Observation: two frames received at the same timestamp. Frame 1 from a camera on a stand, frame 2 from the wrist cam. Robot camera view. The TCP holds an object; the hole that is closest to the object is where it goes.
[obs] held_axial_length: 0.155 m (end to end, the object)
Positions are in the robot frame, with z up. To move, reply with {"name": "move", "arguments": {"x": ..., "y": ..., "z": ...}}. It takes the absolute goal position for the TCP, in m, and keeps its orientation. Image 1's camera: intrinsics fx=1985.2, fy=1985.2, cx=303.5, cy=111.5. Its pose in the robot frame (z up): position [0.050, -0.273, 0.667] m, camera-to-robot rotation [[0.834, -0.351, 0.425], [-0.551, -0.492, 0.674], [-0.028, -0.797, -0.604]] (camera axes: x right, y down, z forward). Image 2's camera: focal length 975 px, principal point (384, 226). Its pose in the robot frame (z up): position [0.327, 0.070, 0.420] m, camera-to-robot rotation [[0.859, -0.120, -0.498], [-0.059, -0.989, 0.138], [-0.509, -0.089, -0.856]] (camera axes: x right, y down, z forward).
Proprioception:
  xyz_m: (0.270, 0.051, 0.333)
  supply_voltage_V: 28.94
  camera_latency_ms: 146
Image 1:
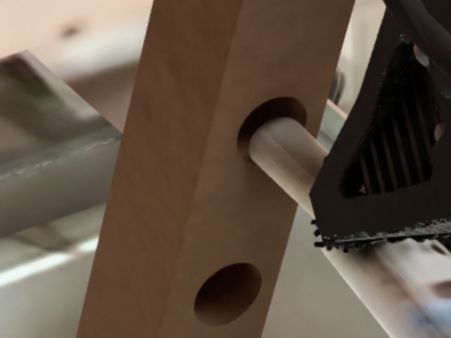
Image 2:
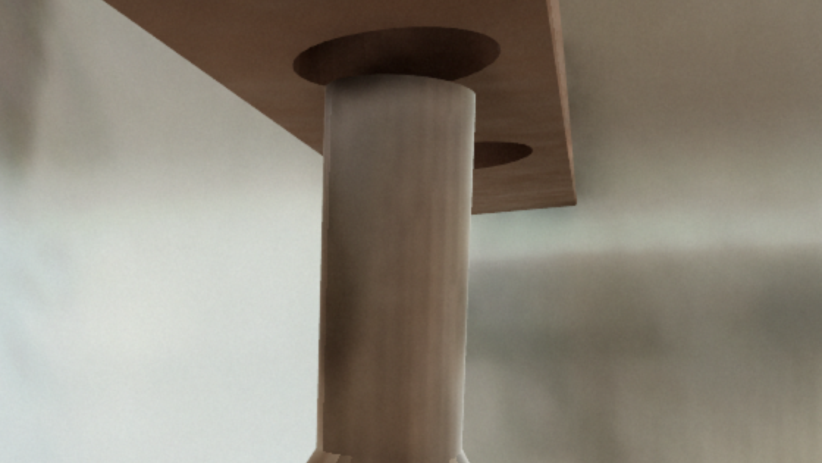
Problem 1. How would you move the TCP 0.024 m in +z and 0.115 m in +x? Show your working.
Now at (0.270, 0.051, 0.333)
Move by (0.115, 0.000, 0.024)
x: 0.270 + 0.115 = 0.385
y: 0.051 + 0.000 = 0.051
z: 0.333 + 0.024 = 0.357
So: {"name": "move", "arguments": {"x": 0.385, "y": 0.051, "z": 0.357}}
